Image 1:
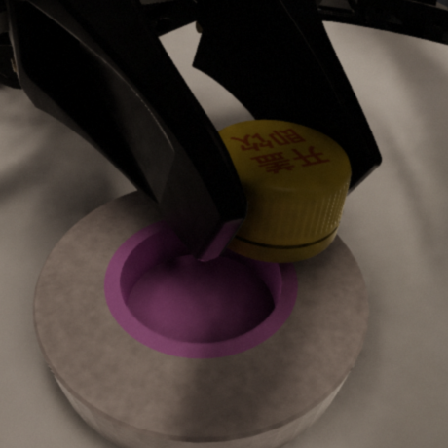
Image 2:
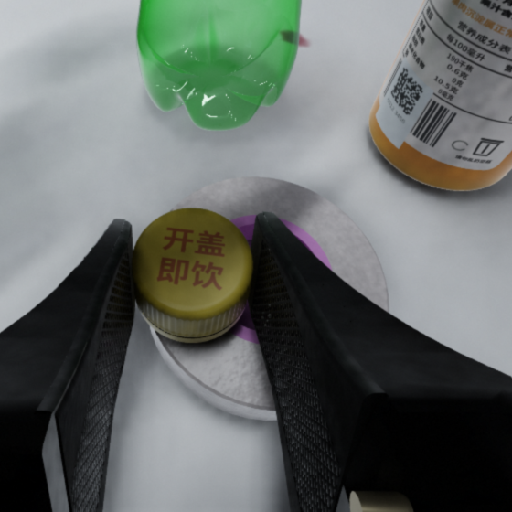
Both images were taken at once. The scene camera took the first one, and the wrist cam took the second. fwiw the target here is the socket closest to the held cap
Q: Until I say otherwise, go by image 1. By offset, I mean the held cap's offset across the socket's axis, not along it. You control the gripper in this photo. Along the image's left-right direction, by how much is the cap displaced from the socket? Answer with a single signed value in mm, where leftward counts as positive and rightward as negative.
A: -13.6 mm

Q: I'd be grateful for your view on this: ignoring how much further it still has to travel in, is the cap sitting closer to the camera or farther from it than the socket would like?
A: farther
